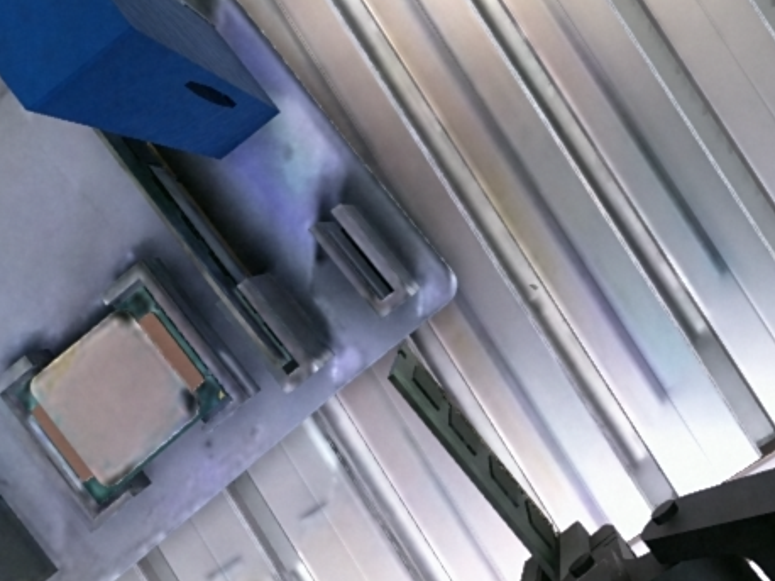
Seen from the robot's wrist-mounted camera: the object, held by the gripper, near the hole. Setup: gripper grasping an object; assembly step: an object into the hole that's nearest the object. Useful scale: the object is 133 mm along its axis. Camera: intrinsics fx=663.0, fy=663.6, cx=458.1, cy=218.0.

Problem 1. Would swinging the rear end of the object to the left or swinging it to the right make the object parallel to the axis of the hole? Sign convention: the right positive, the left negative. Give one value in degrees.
-1

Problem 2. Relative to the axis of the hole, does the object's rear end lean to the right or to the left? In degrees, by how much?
1° right

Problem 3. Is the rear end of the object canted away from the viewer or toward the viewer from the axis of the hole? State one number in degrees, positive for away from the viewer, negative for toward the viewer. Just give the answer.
+3

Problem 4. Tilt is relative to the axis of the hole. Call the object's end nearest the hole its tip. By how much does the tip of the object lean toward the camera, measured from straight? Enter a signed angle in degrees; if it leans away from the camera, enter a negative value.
3°

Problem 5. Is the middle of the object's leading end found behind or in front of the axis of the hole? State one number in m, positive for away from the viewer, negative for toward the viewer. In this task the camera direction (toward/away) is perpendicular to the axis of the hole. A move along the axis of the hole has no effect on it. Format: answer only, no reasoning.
-0.0205

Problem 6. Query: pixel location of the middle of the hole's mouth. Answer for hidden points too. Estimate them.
[213, 95]

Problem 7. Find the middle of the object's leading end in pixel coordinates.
[396, 358]

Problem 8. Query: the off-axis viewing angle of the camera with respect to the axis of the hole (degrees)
68

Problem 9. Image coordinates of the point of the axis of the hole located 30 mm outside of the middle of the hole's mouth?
[282, 184]

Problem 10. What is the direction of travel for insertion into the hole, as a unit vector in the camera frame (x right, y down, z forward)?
[-0.62, -0.79, 0.03]

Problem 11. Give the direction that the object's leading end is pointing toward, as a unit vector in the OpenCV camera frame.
[-0.63, -0.78, -0.03]

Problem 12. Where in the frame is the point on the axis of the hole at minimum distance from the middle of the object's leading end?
[405, 342]

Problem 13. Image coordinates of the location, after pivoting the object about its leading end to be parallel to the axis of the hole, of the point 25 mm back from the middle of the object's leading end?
[464, 444]
